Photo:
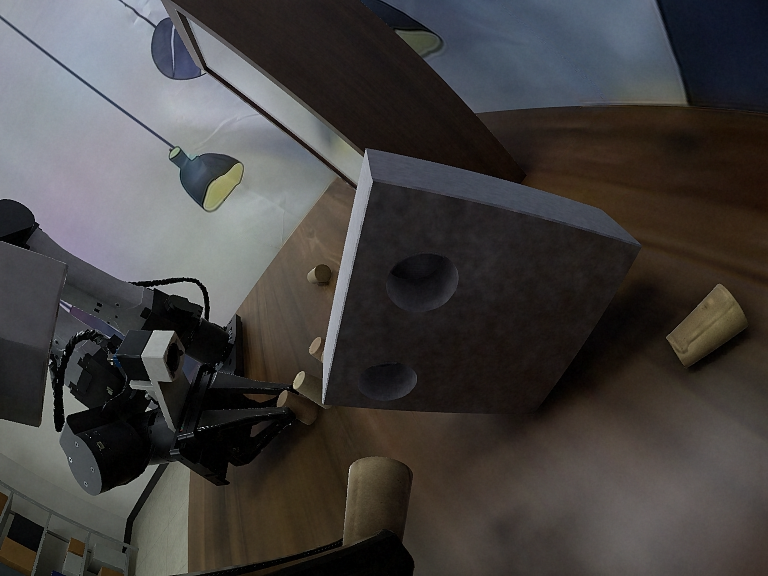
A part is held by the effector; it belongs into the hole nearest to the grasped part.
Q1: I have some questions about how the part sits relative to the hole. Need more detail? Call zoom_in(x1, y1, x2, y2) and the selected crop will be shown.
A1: zoom_in(180, 266, 490, 576)
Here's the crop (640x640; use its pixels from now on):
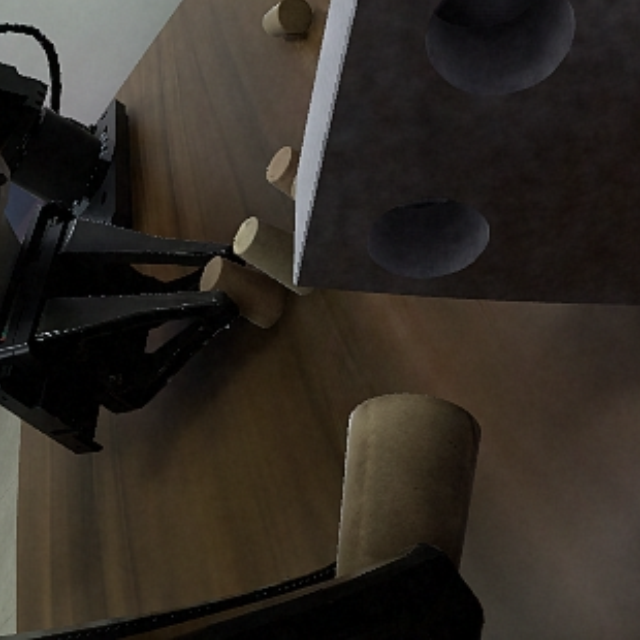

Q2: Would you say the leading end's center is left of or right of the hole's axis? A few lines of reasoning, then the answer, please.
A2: Leading end at x=414, y=428, hole at x=428, y=240
Gap along the axis ≈ 33.7 mm
Pushed straight in, it lands at x=399, y=268
Its miss has a component of 31.8 px left
Scale that way ≈ 5.48 px/mm
Offset = 31.8 / 5.48 = 5.8 mm
=> Left

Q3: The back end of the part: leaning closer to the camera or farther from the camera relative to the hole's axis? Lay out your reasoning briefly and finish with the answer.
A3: If it were straight, the part would be seen about 63° from end-on
It's seen about 58° from end-on
Its back end leans 63 - 58 = 5° closer to the camera, so its leading end points farther from the camera
=> Closer

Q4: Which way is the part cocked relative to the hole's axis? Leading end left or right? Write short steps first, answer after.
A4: Leading end at x=414, y=428
20 mm back along its center line: x=401, y=538
If it were straight, that would be at x=426, y=542
The difference has a component of 24.3 px left
At about 6.87 px/mm, that's 24.3 / 6.87 = 3.5 mm
Its back end leans asin(3.5 / 20) = 10° that way, so its leading end points right
=> Right

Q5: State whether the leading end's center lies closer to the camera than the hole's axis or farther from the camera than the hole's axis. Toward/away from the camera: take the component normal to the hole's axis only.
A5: Farther

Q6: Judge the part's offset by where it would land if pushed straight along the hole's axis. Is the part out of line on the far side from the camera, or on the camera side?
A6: On the far side from the camera, 7.2 mm.
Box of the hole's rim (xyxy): [367, 198, 489, 277]
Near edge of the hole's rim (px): x=424, y=198
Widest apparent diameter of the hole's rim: 123 px
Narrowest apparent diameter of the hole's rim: 78 px
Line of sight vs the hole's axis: 50°
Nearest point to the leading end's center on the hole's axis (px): x=449, y=404
